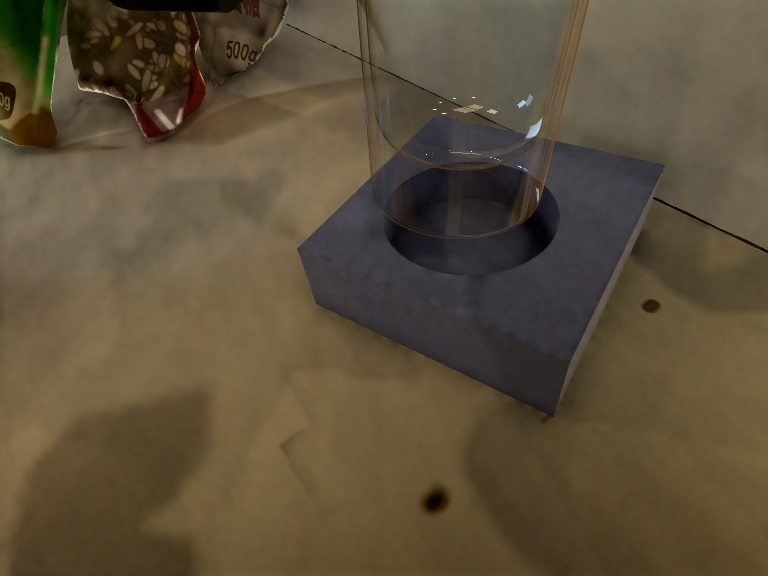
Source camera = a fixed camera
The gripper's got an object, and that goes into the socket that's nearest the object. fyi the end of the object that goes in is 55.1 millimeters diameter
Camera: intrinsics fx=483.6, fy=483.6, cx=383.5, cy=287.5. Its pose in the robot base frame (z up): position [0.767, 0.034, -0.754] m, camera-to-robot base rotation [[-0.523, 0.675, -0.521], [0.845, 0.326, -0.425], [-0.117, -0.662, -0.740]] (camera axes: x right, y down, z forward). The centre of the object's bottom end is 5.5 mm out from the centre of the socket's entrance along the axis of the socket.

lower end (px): (454, 191)
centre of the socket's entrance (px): (468, 211)
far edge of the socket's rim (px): (467, 161)
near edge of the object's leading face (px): (454, 241)
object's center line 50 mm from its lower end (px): (467, 24)
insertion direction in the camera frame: [0.12, 0.66, 0.74]
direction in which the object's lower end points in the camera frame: [0.03, 0.73, 0.68]
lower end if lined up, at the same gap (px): (468, 198)
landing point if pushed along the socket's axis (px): (454, 204)

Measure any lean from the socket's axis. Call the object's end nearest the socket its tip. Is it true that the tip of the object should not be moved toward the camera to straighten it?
Yes

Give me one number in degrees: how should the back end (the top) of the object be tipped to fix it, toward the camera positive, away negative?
+6°

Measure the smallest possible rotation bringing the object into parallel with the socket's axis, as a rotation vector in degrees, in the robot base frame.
[1, 7, 0]

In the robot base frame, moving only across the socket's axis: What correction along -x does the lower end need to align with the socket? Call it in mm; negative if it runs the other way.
-1.5

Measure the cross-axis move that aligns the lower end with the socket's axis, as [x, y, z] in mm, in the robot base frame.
[1.5, 5.7, 0.0]

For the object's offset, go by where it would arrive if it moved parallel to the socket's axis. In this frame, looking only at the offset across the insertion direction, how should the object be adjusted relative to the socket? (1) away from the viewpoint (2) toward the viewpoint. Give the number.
2

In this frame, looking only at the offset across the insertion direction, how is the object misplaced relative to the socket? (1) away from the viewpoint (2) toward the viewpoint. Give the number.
1

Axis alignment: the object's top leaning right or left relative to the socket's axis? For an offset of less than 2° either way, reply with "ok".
right

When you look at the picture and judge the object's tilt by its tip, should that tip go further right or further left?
The tip should go further right.
